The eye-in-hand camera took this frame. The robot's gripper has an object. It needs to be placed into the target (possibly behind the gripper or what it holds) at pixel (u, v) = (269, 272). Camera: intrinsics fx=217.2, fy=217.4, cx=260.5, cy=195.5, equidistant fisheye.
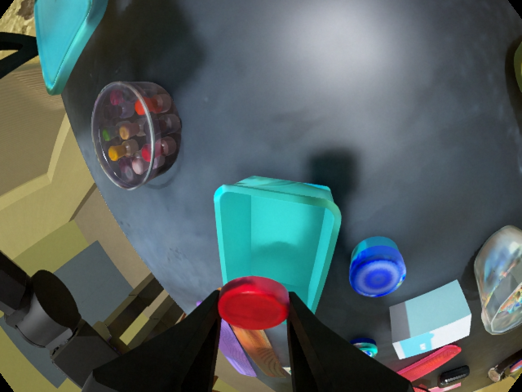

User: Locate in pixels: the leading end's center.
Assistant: (254, 298)

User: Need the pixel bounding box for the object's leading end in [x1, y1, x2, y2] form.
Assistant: [219, 275, 288, 316]

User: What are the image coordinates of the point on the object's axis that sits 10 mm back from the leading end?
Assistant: (253, 314)

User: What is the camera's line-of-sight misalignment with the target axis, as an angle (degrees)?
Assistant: 47 deg

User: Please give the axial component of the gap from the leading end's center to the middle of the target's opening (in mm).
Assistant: 27 mm

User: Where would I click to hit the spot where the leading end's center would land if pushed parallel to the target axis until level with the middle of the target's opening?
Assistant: (269, 265)

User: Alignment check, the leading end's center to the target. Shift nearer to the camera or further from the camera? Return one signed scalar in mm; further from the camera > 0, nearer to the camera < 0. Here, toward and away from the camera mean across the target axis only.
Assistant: 6

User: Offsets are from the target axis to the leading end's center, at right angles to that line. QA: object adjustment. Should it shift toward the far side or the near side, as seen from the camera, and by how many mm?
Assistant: Far side, 6 mm

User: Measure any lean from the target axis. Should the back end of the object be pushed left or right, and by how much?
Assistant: Left, 18°

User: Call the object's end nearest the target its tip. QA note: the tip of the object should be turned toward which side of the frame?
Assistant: Right
